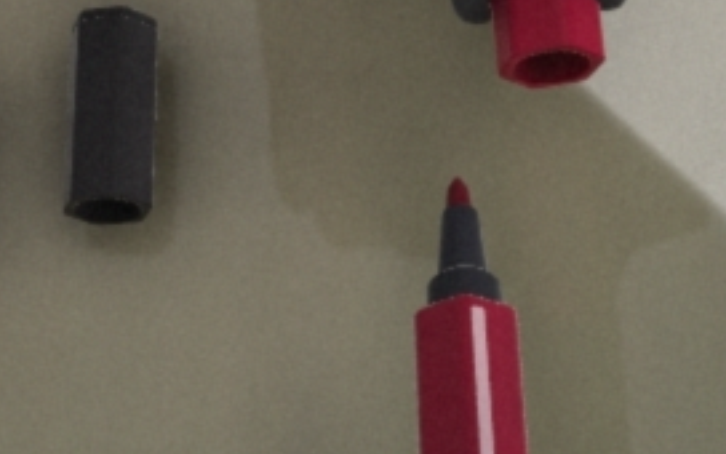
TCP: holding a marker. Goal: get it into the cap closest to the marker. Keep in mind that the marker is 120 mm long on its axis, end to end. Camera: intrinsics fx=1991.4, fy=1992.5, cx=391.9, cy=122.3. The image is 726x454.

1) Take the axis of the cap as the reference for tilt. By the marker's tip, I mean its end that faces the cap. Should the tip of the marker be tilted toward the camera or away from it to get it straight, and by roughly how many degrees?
Toward the camera, 16°
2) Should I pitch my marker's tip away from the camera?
No.
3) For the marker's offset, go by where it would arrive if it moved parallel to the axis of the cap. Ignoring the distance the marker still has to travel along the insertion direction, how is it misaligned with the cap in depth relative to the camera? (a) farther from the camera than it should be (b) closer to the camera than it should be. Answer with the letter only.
b
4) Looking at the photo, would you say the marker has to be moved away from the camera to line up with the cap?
Yes
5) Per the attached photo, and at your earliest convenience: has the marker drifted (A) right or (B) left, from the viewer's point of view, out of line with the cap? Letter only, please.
B
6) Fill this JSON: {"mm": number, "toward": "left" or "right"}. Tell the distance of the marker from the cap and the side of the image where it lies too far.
{"mm": 10.9, "toward": "left"}
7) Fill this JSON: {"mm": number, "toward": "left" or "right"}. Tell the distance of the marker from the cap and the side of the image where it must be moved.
{"mm": 10.9, "toward": "right"}
